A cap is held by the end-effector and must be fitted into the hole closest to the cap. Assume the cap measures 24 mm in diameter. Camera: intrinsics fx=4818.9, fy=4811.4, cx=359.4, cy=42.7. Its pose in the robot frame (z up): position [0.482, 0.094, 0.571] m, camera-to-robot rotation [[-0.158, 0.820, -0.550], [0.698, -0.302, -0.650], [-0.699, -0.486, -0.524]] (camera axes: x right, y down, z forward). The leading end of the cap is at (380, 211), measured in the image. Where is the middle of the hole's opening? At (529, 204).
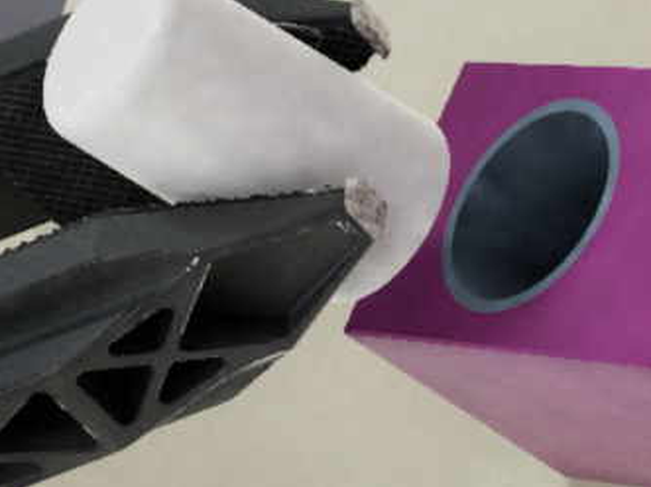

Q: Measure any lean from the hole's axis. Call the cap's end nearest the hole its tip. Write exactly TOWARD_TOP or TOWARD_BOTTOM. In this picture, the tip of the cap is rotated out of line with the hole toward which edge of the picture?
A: TOWARD_TOP

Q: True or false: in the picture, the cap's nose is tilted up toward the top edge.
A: True

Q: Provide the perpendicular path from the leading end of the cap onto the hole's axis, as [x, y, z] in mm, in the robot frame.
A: [-7.7, 7.1, 0.0]

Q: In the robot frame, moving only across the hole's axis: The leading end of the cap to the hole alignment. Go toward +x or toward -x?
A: -x

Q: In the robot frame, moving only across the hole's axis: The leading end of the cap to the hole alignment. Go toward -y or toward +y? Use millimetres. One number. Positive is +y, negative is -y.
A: 7.1

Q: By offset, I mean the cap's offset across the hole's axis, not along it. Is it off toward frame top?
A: No

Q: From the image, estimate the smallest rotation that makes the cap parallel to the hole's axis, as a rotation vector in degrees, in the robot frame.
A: [-3, 0, 0]

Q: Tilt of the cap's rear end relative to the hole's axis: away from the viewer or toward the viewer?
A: away

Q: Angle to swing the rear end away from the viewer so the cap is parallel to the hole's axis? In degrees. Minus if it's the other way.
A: -2

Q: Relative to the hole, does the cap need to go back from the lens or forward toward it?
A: Forward toward the lens, 0.7 mm.

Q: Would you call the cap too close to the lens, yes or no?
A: No
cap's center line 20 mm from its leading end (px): (251, 132)
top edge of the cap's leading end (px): (435, 124)
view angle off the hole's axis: 56°
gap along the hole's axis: 16.4 mm
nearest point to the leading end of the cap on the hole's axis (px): (433, 138)
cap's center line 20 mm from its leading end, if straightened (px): (258, 129)
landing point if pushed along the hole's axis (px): (477, 276)
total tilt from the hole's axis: 3°
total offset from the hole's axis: 10.5 mm
